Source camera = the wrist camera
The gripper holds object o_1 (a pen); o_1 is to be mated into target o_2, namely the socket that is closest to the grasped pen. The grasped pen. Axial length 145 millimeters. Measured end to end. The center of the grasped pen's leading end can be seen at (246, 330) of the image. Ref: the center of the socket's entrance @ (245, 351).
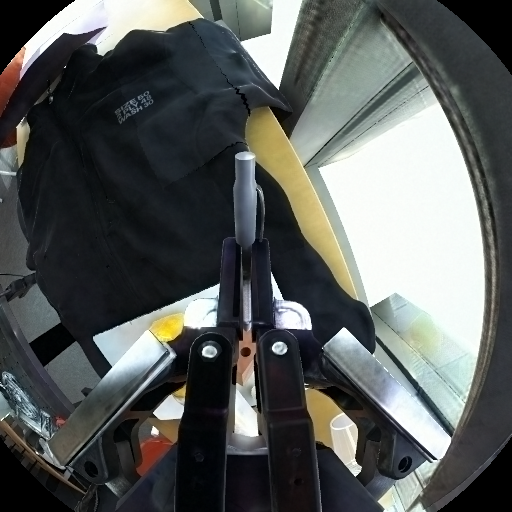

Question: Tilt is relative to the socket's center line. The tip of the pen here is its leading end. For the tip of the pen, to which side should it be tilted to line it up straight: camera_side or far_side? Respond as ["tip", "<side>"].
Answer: ["tip", "camera_side"]
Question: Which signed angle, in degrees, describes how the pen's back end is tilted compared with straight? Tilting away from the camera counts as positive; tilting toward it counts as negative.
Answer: -11°
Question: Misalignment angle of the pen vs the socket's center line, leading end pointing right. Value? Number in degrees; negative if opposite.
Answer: 0
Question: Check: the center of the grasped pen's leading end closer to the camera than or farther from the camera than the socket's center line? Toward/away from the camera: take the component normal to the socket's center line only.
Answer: Farther
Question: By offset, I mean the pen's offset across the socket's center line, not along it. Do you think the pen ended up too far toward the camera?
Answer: No
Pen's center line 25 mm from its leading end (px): (246, 319)
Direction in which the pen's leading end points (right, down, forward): [-0.03, 0.62, 0.78]
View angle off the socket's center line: 24°
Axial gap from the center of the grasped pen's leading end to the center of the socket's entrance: 13.1 mm
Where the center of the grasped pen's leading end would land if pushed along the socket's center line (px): (247, 338)
